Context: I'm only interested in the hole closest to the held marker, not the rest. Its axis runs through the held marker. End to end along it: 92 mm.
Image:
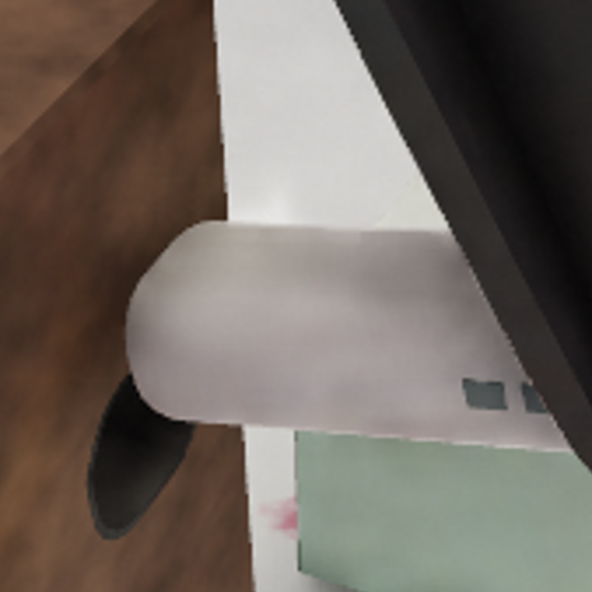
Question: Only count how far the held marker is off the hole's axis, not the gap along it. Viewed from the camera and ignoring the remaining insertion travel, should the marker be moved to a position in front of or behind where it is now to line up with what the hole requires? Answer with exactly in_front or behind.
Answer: behind

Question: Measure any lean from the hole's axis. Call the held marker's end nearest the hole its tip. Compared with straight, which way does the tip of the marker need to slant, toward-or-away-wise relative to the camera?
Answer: Toward the camera

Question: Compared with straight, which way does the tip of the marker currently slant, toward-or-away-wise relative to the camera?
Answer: Away from the camera

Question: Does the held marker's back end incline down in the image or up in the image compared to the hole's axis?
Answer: Up

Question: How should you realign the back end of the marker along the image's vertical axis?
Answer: Tilt it down
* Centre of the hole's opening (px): (148, 430)
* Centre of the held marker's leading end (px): (175, 318)
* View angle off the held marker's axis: 57.1 deg
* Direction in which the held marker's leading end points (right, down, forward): [-0.90, -0.09, 0.43]
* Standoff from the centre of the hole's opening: 2.5 mm
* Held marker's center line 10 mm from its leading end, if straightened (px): (322, 358)
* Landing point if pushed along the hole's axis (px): (139, 309)
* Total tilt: 13.8 deg
